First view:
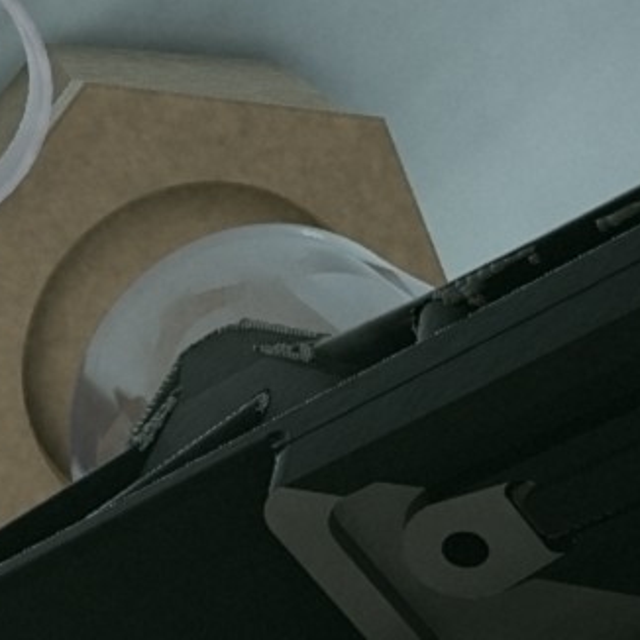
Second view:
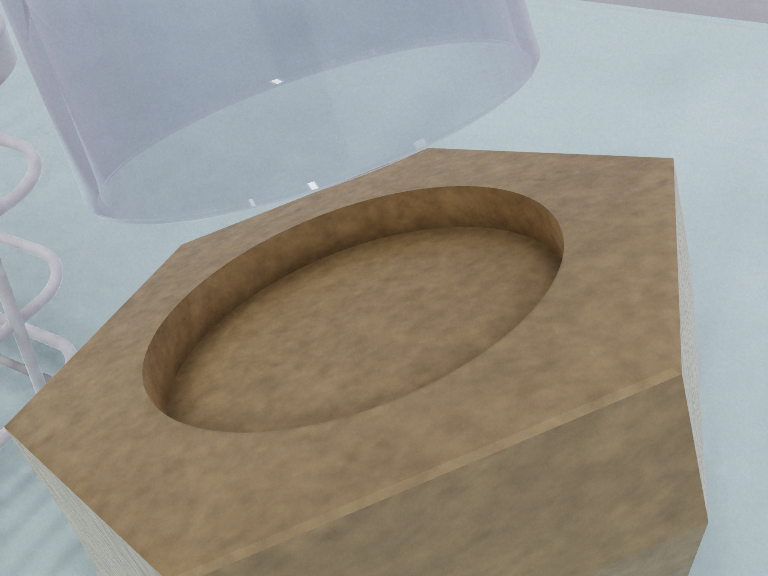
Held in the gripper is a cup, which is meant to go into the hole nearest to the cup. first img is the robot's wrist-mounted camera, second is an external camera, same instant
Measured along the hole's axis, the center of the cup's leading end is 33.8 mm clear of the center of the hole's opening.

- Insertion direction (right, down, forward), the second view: [0.31, 0.84, 0.45]

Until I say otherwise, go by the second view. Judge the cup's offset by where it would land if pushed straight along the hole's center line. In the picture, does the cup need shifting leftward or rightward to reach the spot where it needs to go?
It needs shifting leftward.

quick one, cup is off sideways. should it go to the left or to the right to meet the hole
to the left
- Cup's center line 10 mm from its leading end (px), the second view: (292, 66)
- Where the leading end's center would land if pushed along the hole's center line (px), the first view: (227, 377)
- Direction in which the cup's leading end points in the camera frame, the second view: [0.29, 0.85, 0.43]

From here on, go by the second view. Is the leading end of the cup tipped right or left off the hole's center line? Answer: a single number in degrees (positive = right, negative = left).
-1
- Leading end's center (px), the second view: (311, 121)

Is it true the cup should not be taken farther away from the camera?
No

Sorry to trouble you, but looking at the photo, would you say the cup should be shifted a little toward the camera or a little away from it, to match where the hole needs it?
away
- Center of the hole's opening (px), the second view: (346, 286)
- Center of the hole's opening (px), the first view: (209, 363)
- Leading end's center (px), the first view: (265, 418)

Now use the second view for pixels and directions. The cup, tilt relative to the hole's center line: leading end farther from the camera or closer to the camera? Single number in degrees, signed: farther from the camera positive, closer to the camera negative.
-1

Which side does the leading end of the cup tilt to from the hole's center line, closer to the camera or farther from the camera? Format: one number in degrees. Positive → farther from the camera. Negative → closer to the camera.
-1
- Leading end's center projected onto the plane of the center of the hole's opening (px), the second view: (372, 282)
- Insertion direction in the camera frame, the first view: [-0.27, -0.09, 0.96]
